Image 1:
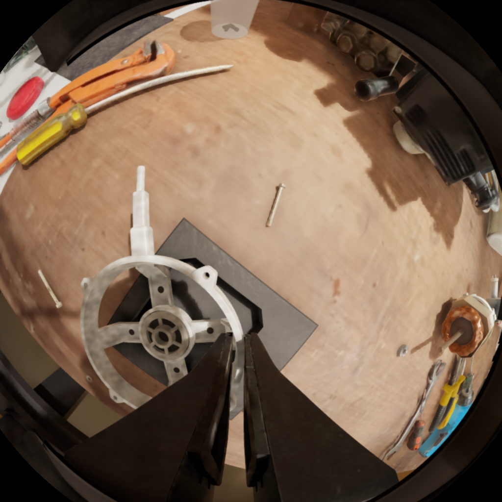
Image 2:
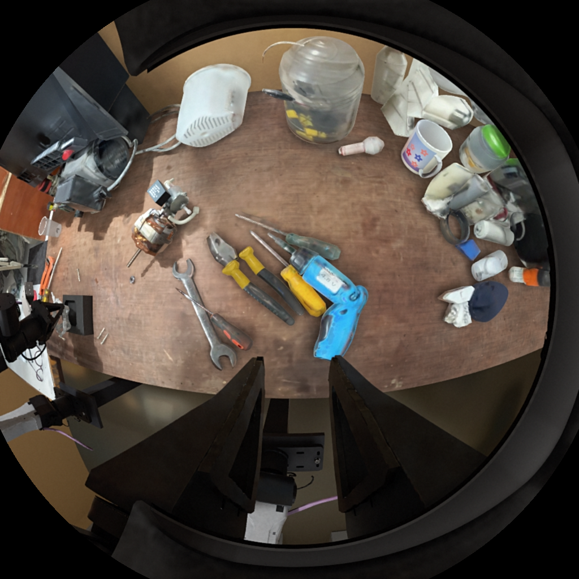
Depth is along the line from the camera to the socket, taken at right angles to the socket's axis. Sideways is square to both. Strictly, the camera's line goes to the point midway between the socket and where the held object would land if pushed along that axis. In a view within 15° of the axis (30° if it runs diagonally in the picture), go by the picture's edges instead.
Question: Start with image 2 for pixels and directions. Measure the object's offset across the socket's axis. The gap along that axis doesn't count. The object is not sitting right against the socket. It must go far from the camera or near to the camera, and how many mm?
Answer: Near to the camera, by 12 mm.
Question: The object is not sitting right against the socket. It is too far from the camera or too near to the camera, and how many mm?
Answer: Too far from the camera, by 12 mm.
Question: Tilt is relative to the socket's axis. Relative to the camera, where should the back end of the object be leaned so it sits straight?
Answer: Toward the camera
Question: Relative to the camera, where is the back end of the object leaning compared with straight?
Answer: Away from the camera
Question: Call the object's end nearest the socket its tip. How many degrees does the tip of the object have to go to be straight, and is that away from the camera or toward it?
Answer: 8°, away from the camera
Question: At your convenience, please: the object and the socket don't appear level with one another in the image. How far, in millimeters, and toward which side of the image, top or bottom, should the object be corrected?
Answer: Toward the top, 8 mm
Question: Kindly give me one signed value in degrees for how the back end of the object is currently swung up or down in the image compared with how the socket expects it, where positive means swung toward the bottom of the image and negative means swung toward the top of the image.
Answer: +3°
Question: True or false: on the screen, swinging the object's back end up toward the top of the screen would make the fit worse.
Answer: False
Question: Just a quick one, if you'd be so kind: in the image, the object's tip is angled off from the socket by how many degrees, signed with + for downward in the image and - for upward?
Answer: -3°
